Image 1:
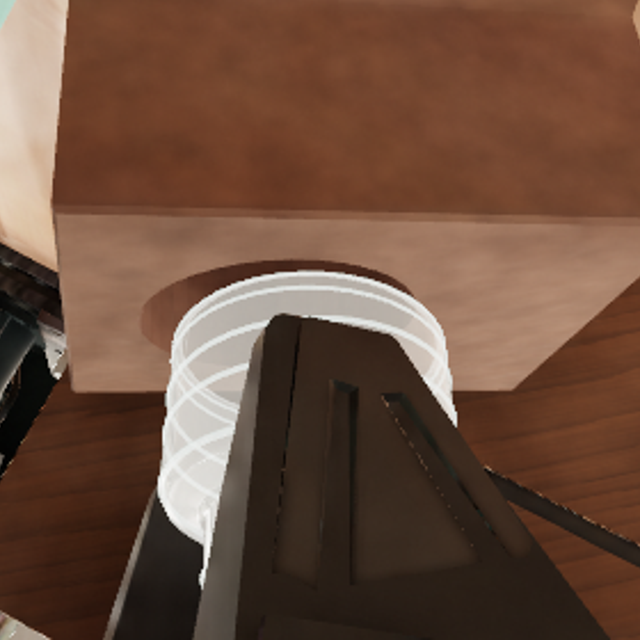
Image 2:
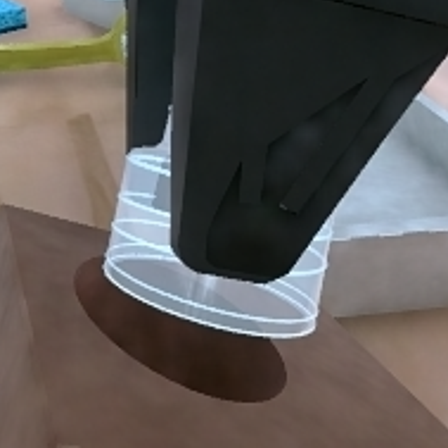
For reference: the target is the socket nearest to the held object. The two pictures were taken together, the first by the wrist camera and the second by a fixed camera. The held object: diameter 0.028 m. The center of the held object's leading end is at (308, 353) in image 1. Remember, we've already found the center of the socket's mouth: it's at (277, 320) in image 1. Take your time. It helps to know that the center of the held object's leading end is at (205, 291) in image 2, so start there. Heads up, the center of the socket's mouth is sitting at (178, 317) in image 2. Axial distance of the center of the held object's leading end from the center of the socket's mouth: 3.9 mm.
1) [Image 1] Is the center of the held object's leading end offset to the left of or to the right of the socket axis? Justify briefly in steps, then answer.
Leading end at (308, 353), socket at (277, 320)
Gap along the axis ≈ 3.9 mm
Pushed straight in, it lands at (305, 317)
Its miss has a component of 28.2 px right
Scale that way ≈ 9.53 px/mm
Offset = 28.2 / 9.53 = 3.0 mm
=> right
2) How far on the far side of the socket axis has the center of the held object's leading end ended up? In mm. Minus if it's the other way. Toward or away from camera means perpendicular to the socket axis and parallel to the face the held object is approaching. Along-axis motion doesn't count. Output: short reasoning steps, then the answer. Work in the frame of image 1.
Image 1: leading end at (308, 353), socket at (277, 320)
Image 2: leading end at (205, 291), socket at (178, 317)
Let g be the gap along the axis, d the offset away from image 1's camera, and s the offset to the right in image 1
s ≈ 3.0 mm
In image 1 it looks 3.5 mm out along the axis: 0.93 g + 0.37 d - 0.01 s = 3.5
In image 2 it looks 1.9 mm across the axis (right is positive): 0.71 d + 0.7 s = 1.9
Solving: g = 3.9 mm, d = -0.3 mm
=> -0.3
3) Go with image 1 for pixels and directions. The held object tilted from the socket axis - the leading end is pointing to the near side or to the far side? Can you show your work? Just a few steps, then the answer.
If it were straight, the held object would be seen about 70° from end-on
It's seen about 57° from end-on
Its rear end leans 70 - 57 = 13° to the near side, so its leading end points to the far side
=> far side
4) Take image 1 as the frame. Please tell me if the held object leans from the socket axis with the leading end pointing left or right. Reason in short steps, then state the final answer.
Leading end at (308, 353)
10 mm back along its center line: (309, 444)
If it were straight, that would be at (316, 452)
The difference has a component of 6.3 px left
At about 10.46 px/mm, that's 6.3 / 10.46 = 0.6 mm
Its rear end leans asin(0.6 / 10) = 3° that way, so its leading end points right
=> right
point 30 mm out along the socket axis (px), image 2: (268, 104)
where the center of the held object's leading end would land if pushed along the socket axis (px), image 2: (194, 317)
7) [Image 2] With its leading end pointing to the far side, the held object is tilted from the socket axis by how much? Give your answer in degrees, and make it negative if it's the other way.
-7
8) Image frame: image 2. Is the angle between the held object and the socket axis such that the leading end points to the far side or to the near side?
near side
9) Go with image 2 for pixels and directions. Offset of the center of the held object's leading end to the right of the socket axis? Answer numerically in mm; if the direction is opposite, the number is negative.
1.9
